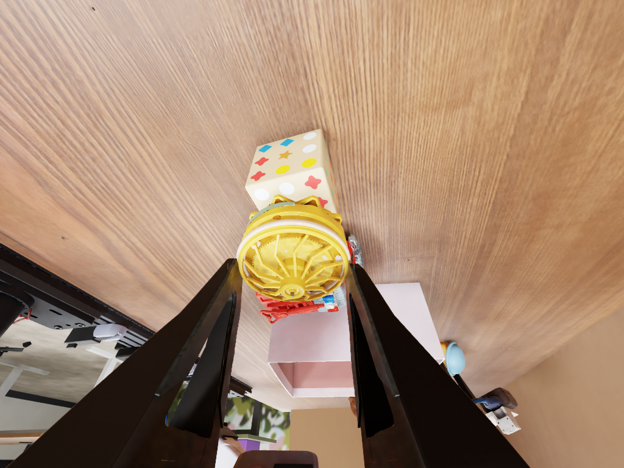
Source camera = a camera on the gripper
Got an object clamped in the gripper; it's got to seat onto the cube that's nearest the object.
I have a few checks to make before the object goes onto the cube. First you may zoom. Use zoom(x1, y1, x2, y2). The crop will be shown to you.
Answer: zoom(130, 40, 480, 390)
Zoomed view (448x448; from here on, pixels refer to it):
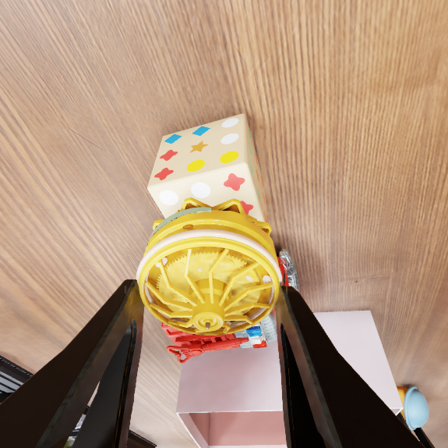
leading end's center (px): (212, 248)
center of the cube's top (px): (212, 215)
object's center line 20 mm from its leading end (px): (210, 284)
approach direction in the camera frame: [0.00, -0.73, 0.68]
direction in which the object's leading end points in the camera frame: [-0.01, -0.65, 0.76]
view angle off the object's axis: 40.8°
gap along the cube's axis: 0.0354 m
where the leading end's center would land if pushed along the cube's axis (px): (216, 193)
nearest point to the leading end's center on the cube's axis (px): (209, 269)

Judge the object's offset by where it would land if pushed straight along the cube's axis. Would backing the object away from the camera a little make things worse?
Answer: No

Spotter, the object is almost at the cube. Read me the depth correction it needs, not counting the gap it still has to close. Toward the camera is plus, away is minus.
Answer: -13.9 mm

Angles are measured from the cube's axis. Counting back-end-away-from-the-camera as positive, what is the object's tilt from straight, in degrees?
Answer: -6.5 degrees

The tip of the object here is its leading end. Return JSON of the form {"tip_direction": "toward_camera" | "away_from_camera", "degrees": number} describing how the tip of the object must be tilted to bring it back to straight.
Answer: {"tip_direction": "toward_camera", "degrees": 6.5}
